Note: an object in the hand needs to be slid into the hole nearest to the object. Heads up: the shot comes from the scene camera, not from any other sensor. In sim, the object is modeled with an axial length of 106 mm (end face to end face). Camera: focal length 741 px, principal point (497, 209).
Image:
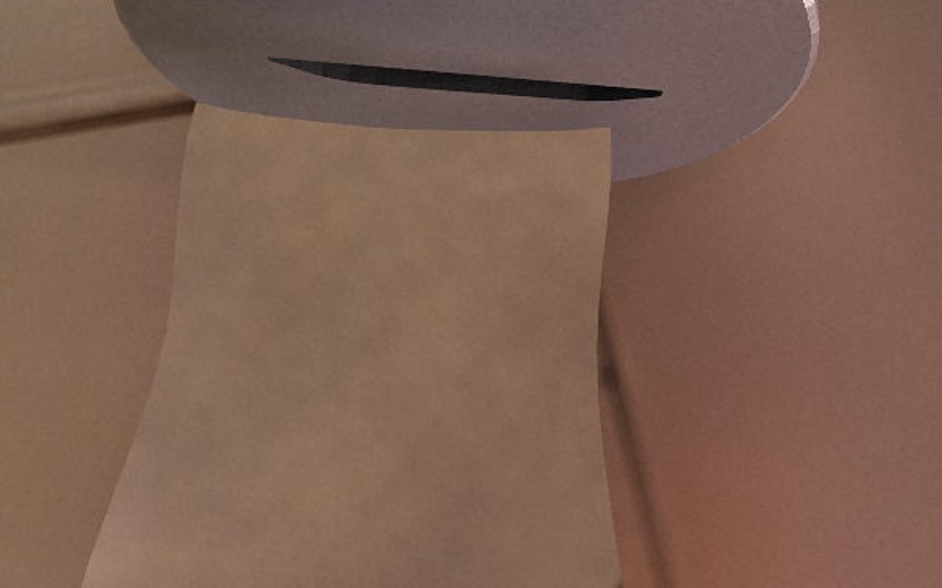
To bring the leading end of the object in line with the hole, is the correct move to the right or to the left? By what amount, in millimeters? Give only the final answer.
Right, 8.1 mm
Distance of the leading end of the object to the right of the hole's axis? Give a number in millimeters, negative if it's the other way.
-8.1
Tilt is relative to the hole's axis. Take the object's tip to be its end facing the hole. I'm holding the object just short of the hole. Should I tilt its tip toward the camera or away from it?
Toward the camera.
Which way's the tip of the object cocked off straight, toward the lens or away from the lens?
Away
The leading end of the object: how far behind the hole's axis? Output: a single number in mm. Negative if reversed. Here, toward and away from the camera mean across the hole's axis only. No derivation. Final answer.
-3.7
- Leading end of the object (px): (406, 120)
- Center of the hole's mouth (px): (466, 83)
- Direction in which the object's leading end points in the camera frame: [0.05, -0.90, 0.44]
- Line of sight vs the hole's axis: 63°
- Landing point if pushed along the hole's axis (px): (413, 65)
